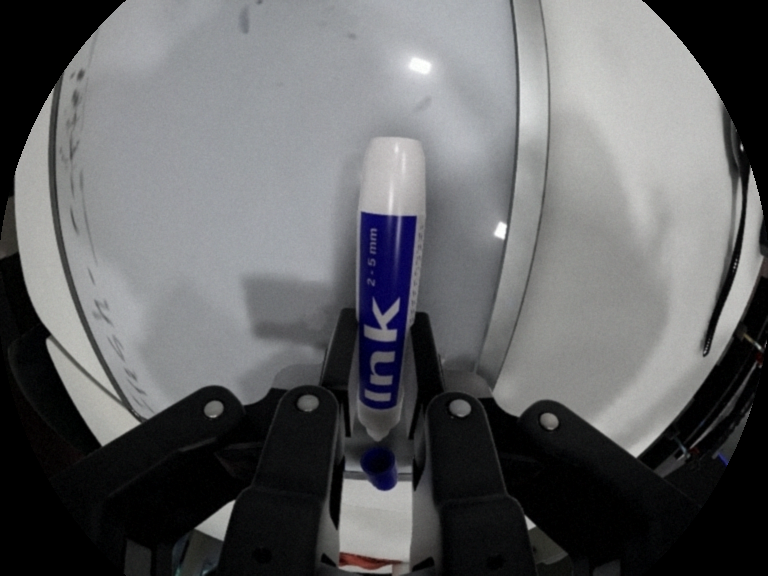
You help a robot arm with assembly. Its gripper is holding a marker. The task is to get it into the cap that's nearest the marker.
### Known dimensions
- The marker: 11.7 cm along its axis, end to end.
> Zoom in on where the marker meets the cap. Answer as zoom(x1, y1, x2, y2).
zoom(320, 390, 430, 500)
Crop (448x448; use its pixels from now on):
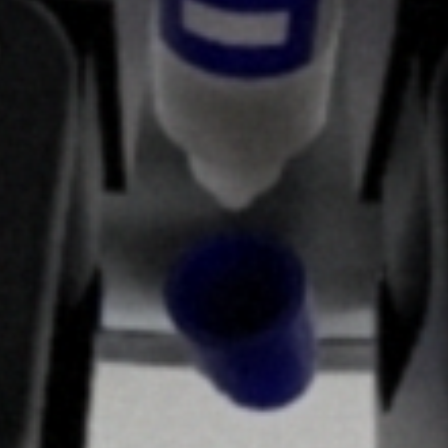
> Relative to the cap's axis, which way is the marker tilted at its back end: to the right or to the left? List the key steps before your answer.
Leading end at (234, 195)
20 mm back along its center line: (241, 90)
If it were straight, that would be at (201, 88)
The difference has a component of 37.7 px to the right
At about 9.92 px/mm, that's 37.7 / 9.92 = 3.8 mm
Its back end leans asin(3.8 / 20) = 11° that way, so its leading end points to the left
So: right
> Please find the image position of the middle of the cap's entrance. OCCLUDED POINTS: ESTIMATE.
(234, 288)
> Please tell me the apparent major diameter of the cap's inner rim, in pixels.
117
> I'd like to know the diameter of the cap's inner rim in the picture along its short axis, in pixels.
95
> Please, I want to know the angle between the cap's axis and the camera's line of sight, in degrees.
31
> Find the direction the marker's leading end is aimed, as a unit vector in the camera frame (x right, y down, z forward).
[-0.05, 0.91, 0.42]
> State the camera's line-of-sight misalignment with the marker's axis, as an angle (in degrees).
33
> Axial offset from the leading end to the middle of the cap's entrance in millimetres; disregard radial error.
21.4 mm
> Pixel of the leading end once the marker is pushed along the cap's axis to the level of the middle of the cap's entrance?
(262, 283)
